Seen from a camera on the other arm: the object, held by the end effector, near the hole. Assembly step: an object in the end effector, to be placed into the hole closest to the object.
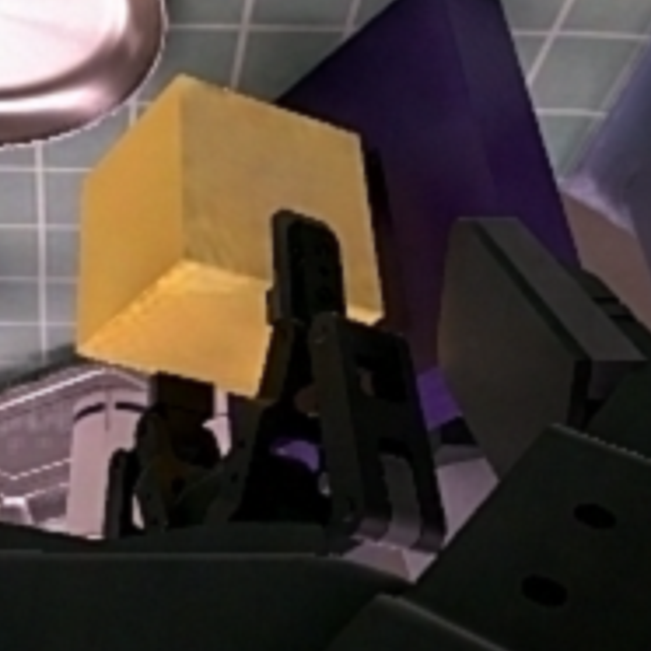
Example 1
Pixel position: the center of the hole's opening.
[321, 278]
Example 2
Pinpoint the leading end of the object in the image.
[305, 268]
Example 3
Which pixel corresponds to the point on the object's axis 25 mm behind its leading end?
[244, 249]
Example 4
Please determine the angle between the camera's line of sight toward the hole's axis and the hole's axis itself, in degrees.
53
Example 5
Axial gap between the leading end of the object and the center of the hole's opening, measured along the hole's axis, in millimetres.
9.6 mm
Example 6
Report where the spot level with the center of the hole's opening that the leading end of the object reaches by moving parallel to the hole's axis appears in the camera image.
[327, 275]
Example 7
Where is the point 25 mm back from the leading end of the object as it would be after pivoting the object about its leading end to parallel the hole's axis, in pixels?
[247, 248]
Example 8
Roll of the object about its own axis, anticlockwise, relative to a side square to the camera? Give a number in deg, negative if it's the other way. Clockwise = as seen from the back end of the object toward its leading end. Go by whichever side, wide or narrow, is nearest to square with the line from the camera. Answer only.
35
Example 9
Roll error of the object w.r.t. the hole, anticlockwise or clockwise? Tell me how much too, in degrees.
2° clockwise
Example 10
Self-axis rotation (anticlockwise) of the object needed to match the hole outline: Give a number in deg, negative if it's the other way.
2
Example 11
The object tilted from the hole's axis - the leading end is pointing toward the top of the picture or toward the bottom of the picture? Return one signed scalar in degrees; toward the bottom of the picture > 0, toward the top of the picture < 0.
-2
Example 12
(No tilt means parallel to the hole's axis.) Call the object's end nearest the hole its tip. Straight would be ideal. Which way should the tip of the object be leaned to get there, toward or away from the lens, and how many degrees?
Away from the lens, 4°
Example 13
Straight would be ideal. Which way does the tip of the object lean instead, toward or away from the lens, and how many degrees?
Toward the lens, 4°
